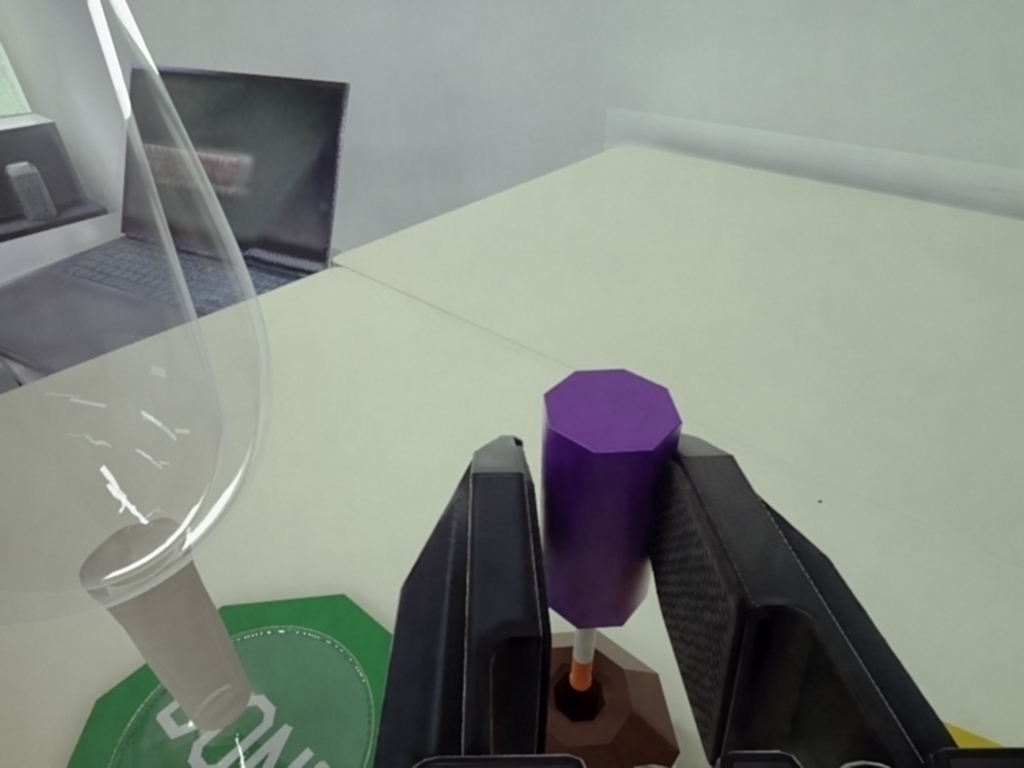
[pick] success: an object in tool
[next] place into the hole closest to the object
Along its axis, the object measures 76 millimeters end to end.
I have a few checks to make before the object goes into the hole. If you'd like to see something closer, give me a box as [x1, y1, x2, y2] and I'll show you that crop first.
[460, 548, 680, 768]
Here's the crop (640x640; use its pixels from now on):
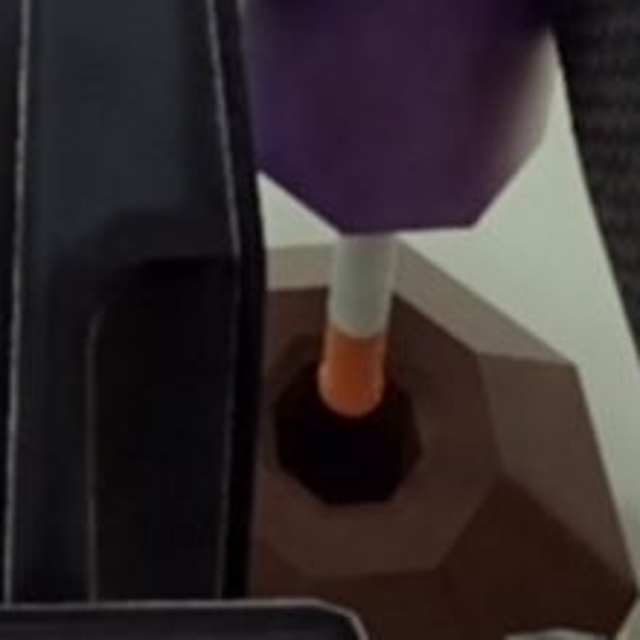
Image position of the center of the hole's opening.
(347, 420)
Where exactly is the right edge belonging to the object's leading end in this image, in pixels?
(378, 402)
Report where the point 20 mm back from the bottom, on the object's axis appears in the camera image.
(365, 245)
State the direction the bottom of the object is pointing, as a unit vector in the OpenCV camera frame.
[0.01, 0.80, 0.60]
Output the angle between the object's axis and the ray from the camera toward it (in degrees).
27
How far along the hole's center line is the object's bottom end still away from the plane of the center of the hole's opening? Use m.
0.0071 m
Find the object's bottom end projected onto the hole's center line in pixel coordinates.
(352, 371)
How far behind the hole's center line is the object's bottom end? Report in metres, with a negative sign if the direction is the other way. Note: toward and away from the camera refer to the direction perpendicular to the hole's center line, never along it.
-0.0019
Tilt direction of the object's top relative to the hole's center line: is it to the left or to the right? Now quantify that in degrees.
0°
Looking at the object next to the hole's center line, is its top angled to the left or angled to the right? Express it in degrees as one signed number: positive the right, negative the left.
0
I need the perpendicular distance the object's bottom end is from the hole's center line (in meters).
0.0019
